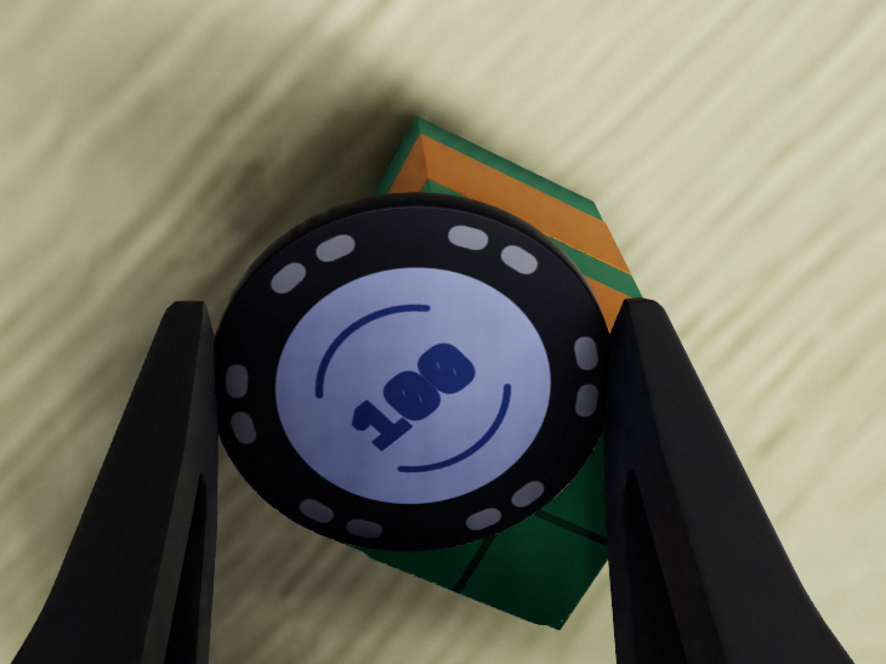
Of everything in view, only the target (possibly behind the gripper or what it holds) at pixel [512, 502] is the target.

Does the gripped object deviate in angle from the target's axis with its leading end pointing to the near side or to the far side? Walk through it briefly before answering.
If it were straight, the gripped object would be seen about 28° from end-on
It's seen about 31° from end-on
Its tail end leans 31 - 28 = 3° to the far side, so its leading end points to the near side
So: Near side
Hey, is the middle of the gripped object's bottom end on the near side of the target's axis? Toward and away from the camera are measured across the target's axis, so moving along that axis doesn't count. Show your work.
Leading end at (411, 373), target at (512, 502)
Gap along the axis ≈ 1.4 mm
Pushed straight on, it lands at (410, 367)
Its miss has a component of 149.3 px to the near side
Scale that way ≈ 8.31 px/mm
Offset = 149.3 / 8.31 = 18.0 mm
So: Yes
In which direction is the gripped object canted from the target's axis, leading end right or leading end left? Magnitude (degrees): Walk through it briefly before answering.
Leading end at (411, 373)
10 mm back along its center line: (415, 428)
If it were straight, that would be at (416, 424)
The difference has a component of 1.1 px left
At about 10.7 px/mm, that's 1.1 / 10.7 = 0.1 mm
Its tail end leans asin(0.1 / 10) = 1° that way, so its leading end points right
So: 1° right
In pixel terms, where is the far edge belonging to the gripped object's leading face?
(438, 531)
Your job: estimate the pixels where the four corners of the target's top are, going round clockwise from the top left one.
(462, 353), (684, 452), (558, 637), (345, 551)
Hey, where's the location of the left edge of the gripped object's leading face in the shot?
(216, 402)
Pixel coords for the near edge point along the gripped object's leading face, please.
(380, 193)
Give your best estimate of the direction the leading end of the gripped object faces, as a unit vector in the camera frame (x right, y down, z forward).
[-0.04, -0.42, 0.91]
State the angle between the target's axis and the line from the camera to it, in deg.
35
